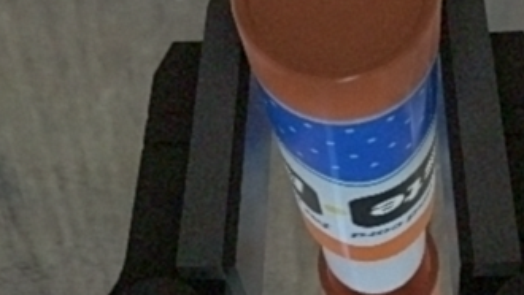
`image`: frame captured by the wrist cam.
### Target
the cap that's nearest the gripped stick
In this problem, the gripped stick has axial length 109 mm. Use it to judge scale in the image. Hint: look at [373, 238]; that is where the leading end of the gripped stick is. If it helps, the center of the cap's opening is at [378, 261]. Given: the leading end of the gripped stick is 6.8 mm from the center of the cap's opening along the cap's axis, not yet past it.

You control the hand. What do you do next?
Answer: Swing the gripped stick's rear end 9.9° further from the camera, pivoting on its leading end. Shift the gripped stick 1.7 mm nearer to the camera. Then push it straight in.
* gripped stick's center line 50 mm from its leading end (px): [361, 155]
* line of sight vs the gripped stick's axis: 14.5°
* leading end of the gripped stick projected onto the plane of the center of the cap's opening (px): [375, 253]
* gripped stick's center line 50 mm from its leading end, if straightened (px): [358, 106]
